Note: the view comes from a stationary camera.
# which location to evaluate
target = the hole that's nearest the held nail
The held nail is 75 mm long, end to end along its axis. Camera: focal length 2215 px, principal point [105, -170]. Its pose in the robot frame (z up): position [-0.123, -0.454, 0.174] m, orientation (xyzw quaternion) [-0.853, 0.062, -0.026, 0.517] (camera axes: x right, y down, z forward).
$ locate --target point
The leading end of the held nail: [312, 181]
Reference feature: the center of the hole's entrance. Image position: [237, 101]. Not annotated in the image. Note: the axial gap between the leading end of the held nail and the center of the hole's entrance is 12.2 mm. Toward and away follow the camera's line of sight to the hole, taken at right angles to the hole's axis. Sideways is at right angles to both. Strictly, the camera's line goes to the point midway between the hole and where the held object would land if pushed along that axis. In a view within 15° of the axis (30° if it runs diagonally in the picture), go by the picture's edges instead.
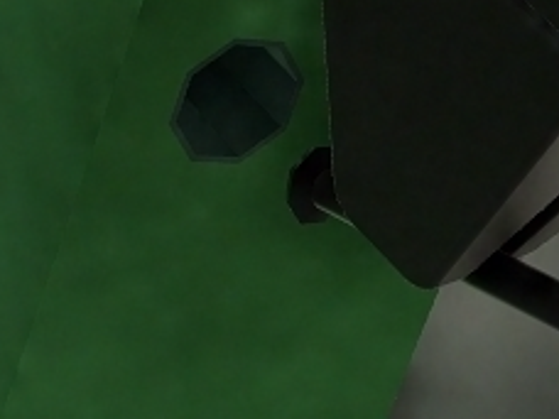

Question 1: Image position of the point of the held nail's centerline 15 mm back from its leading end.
[449, 250]
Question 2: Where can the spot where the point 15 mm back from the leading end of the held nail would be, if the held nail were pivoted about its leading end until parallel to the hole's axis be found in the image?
[413, 292]
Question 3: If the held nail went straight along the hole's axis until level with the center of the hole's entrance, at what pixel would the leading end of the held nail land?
[239, 101]
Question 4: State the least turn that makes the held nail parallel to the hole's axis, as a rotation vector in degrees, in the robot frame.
[8, 3, -13]
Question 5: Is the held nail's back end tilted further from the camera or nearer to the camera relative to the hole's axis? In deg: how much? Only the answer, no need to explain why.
0°
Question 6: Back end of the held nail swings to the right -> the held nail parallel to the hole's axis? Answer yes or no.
no
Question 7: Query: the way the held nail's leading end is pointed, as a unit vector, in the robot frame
[-0.49, 0.86, -0.15]
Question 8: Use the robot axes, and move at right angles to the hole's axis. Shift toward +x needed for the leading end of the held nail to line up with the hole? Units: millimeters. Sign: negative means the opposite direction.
-0.2
